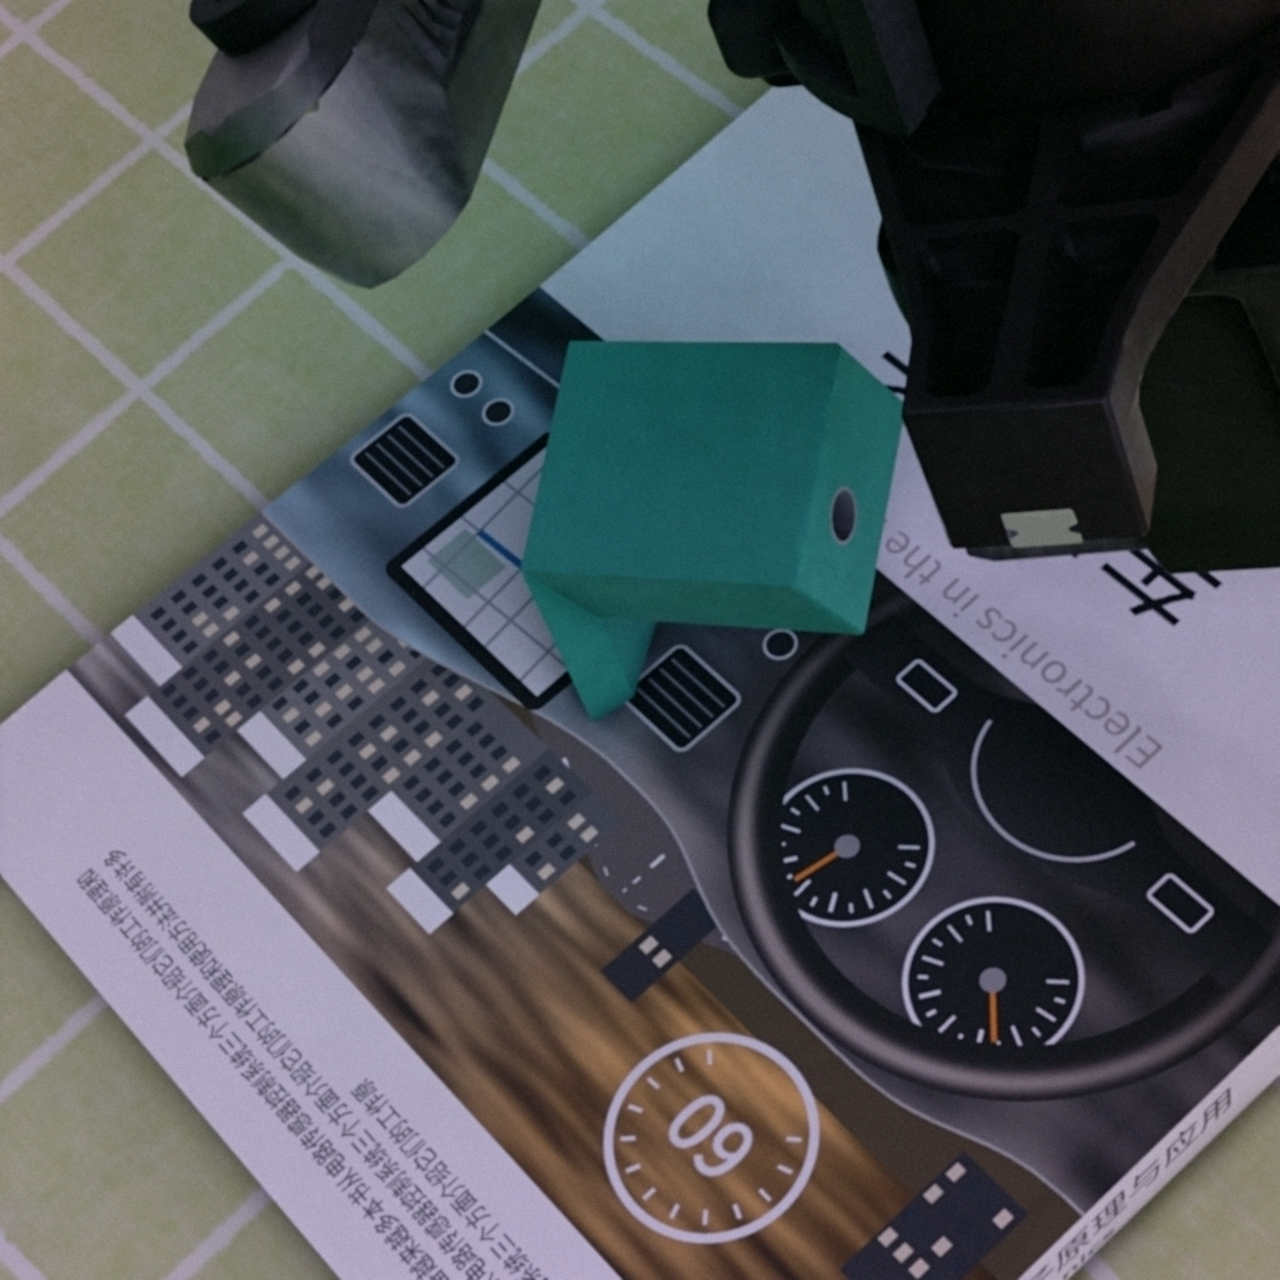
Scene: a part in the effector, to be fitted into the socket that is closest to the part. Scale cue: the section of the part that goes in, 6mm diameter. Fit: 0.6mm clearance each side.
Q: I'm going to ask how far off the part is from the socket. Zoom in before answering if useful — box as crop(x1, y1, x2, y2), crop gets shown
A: crop(790, 440, 1000, 650)
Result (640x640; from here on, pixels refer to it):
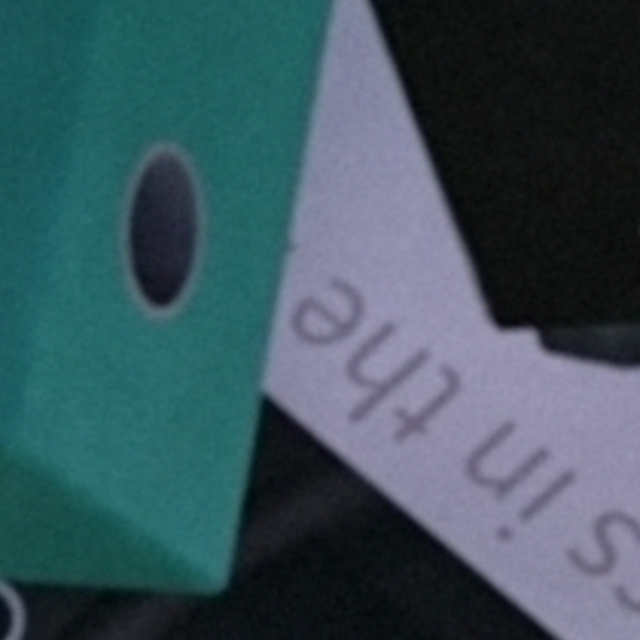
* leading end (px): (543, 310)
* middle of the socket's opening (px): (163, 230)
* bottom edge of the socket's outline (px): (159, 308)
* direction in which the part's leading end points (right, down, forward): [-0.92, 0.07, 0.40]
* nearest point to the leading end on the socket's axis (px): (545, 246)
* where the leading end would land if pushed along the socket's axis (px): (161, 292)
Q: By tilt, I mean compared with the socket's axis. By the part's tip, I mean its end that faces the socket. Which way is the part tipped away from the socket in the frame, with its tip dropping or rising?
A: dropping
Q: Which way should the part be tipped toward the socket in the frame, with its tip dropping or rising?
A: rising
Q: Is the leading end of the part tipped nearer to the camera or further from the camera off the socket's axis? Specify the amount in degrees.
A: nearer, 7 deg
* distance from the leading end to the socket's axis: 2.9 mm
